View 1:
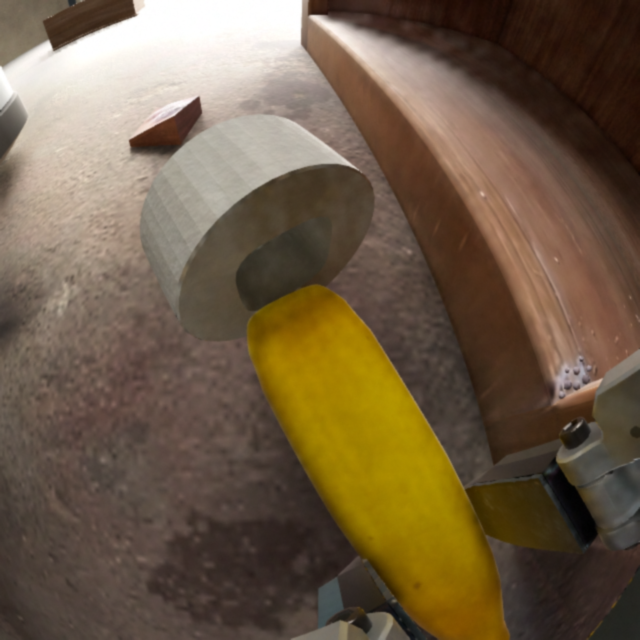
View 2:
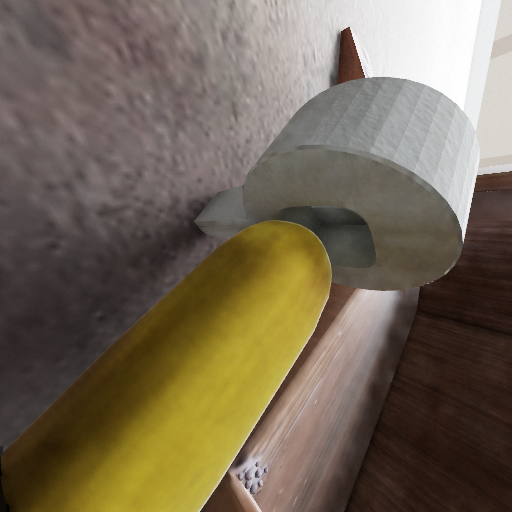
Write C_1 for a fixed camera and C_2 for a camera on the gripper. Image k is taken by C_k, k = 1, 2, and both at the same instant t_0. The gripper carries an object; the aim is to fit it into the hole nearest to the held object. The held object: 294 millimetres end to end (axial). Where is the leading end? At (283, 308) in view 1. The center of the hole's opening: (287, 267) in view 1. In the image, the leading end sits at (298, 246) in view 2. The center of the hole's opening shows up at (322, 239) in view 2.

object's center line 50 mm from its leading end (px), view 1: (374, 468)
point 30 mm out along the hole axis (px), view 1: (353, 348)
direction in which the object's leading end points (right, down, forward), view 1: [-0.49, -0.85, 0.21]
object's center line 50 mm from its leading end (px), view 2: (177, 389)
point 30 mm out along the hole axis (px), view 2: (283, 316)
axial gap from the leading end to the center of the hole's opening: 9.2 mm
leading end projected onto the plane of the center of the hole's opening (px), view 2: (309, 224)
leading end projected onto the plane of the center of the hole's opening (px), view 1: (265, 284)

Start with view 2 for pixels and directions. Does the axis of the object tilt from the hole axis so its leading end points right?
yes

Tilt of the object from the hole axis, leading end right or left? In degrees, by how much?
right, 9.5°

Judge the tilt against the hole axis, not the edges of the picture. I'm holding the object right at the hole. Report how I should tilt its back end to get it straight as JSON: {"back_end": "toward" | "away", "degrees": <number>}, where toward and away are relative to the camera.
{"back_end": "away", "degrees": 1.6}

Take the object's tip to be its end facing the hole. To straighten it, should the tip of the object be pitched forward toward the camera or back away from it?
The tip should be pitched forward toward the camera.

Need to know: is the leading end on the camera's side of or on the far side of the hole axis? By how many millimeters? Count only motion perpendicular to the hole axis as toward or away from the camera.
camera's side, 5.0 mm

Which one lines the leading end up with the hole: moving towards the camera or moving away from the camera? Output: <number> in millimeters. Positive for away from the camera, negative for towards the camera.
5.0

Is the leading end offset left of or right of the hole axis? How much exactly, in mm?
left, 6.1 mm

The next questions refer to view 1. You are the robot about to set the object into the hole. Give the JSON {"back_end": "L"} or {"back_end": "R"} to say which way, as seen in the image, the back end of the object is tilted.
{"back_end": "L"}
